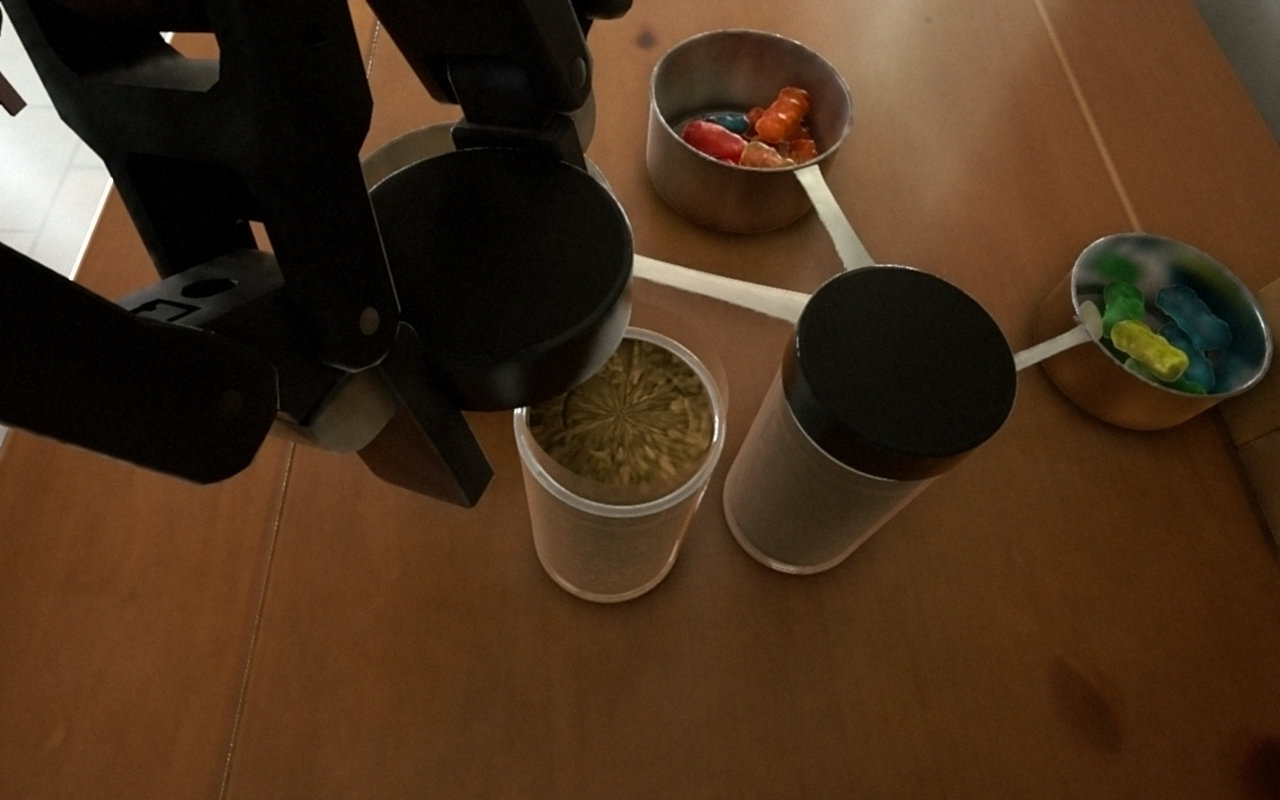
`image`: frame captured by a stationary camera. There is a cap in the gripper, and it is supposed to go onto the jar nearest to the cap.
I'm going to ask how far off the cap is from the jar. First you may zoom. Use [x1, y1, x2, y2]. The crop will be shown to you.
[90, 0, 850, 760]
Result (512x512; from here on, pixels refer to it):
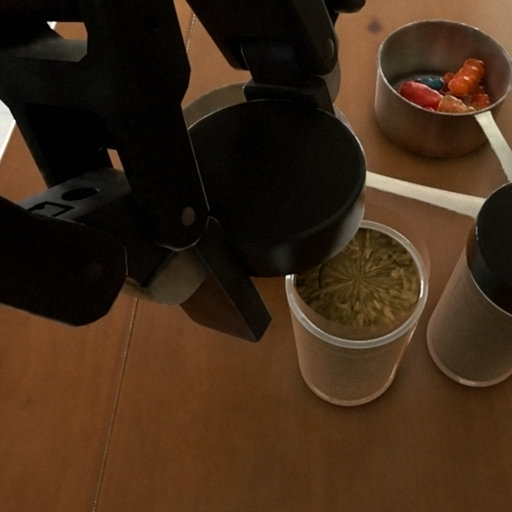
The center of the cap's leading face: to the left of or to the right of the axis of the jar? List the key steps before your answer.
Lower end at (273, 200), jar at (358, 277)
Gap along the axis ≈ 31.9 mm
Pushed straight on, it lands at (283, 262)
Its miss has a component of 73.6 px to the left
Scale that way ≈ 3.35 px/mm
Offset = 73.6 / 3.35 = 22.0 mm
Final answer: Left
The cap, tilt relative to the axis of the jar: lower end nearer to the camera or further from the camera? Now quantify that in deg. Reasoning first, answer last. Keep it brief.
If it were straight, the cap would be seen about 36° from end-on
It's seen about 41° from end-on
Its upper end leans 41 - 36 = 5° further from the camera, so its lower end points nearer to the camera
Final answer: Nearer, 5°
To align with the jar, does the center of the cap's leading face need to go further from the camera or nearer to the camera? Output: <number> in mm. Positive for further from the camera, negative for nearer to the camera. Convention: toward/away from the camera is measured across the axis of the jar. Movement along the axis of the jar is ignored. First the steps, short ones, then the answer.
Lower end at (273, 200), jar at (358, 277)
Gap along the axis ≈ 31.9 mm
Pushed straight on, it lands at (283, 262)
Its miss has a component of 17.3 px further from the camera
Scale that way ≈ 2.95 px/mm
Offset = 17.3 / 2.95 = 5.9 mm
Final answer: -5.9
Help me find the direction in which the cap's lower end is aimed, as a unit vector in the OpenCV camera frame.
[-0.05, 0.53, 0.84]
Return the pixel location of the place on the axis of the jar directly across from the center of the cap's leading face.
(364, 218)
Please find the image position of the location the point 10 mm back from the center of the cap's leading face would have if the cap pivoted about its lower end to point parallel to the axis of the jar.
(269, 174)
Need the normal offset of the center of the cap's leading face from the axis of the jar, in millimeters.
22.7 mm
